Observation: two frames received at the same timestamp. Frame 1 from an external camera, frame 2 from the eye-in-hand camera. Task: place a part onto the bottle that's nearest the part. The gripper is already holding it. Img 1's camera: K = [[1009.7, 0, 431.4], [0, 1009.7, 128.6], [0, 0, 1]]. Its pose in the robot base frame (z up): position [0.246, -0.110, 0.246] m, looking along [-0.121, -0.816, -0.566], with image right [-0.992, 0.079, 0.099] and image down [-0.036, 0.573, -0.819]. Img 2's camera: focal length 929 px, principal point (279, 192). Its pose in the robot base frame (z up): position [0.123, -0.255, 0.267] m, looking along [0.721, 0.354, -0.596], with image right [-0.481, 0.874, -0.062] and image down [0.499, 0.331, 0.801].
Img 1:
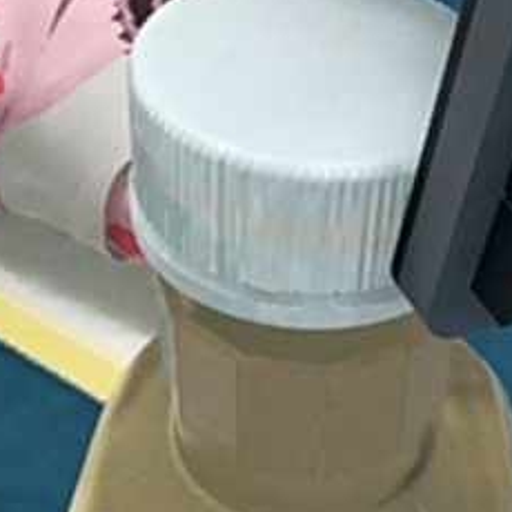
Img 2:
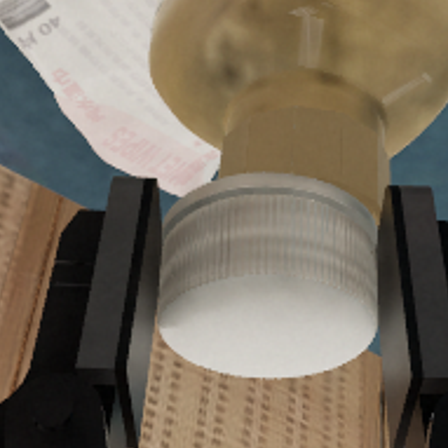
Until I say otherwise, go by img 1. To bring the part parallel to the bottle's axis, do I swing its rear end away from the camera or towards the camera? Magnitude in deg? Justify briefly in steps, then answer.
Leading end at (311, 196)
10 mm back along its center line: (317, 123)
If it were straight, that would be at (314, 120)
The difference has a component of 2.5 px towards the camera
At about 5.56 px/mm, that's 2.5 / 5.56 = 0.4 mm
Its rear end leans asin(0.4 / 10) = 2° that way, so its leading end points away from the camera
Answer: away, 2°
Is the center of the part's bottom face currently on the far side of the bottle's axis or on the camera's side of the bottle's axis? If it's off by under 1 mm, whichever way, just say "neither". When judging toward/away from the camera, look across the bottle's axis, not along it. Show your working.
Img 1: leading end at (311, 196), bottle at (313, 258)
Img 2: leading end at (269, 237), bottle at (299, 229)
Let g be the gap along the axis, d the offset away from img 1's camera, and s the offset to the right in img 1
s ≈ -0.5 mm
In img 1 it looks 6.5 mm out along the axis: 0.74 g + 0.67 d = 6.5
In img 2 it looks 1.7 mm out along the axis: 0.83 g - 0.27 d - 0.5 s = 1.7
Solving: g = 3.6 mm, d = 5.7 mm
Answer: far side
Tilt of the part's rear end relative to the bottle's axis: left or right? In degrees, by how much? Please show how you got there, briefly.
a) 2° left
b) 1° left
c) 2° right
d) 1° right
Leading end at (311, 196)
10 mm back along its center line: (317, 123)
If it were straight, that would be at (314, 120)
The difference has a component of 2.7 px right
At about 9.86 px/mm, that's 2.7 / 9.86 = 0.3 mm
Its rear end leans asin(0.3 / 10) = 2° that way, so its leading end points left
Answer: c
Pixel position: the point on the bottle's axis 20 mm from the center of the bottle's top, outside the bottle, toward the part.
(320, 99)
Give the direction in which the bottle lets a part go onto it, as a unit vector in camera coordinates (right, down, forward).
[-0.10, 0.82, 0.57]
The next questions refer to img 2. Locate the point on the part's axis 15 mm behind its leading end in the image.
(267, 313)
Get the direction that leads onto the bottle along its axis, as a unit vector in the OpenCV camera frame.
[0.06, -0.80, 0.60]
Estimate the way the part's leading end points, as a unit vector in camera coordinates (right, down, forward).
[0.01, -0.80, 0.60]
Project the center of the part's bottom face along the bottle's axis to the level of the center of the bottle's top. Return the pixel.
(270, 220)
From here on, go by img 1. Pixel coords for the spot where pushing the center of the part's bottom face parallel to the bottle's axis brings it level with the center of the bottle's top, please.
(310, 223)
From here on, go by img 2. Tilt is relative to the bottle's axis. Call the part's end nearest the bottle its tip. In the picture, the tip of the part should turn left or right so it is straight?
right
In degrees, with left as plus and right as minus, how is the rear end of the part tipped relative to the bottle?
-3°
